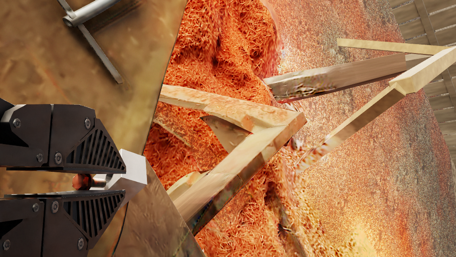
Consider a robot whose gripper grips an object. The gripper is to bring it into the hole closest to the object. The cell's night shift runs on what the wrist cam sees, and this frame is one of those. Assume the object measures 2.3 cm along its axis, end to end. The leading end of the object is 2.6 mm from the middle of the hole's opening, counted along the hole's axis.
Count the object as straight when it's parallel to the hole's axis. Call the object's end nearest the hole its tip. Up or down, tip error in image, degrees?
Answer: Up 8°
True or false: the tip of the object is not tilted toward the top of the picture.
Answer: False
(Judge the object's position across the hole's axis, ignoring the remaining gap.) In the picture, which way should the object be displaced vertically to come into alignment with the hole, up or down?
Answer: Up
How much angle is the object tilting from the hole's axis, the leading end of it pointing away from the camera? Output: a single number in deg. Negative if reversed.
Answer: 28
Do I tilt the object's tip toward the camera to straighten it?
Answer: Yes.
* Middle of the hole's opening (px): (109, 174)
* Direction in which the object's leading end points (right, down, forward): [0.35, 0.17, 0.92]
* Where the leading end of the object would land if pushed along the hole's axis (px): (107, 184)
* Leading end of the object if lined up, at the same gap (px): (105, 173)
